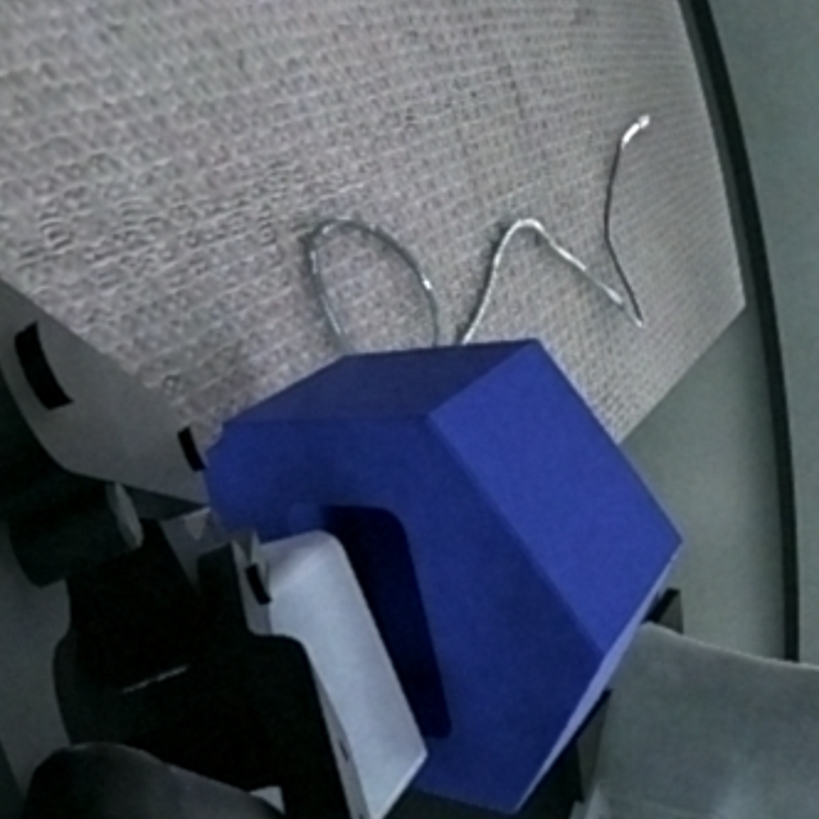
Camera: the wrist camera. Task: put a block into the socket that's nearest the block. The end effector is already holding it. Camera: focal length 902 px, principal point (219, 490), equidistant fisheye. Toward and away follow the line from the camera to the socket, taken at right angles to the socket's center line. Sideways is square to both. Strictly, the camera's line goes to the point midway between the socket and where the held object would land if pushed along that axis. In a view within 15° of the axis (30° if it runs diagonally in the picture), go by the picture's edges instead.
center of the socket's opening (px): (370, 625)
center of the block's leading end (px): (326, 661)
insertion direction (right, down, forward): [0.68, -0.42, 0.60]
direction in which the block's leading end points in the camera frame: [0.57, -0.36, 0.74]
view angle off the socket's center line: 51 degrees

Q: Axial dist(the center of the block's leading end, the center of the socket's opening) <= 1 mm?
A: no
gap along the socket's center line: 11.4 mm
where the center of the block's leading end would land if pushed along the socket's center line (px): (363, 629)

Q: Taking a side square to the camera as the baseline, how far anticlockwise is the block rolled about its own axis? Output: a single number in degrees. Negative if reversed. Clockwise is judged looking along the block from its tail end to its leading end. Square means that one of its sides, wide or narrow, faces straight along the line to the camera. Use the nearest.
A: -29

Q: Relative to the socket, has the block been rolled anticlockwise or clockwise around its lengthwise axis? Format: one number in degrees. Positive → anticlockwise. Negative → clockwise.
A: 11

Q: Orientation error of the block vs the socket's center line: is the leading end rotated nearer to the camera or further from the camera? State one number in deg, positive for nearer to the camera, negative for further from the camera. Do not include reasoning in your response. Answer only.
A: -10

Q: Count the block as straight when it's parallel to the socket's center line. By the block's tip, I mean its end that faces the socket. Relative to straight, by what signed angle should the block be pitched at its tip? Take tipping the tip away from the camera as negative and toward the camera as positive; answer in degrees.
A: +10°
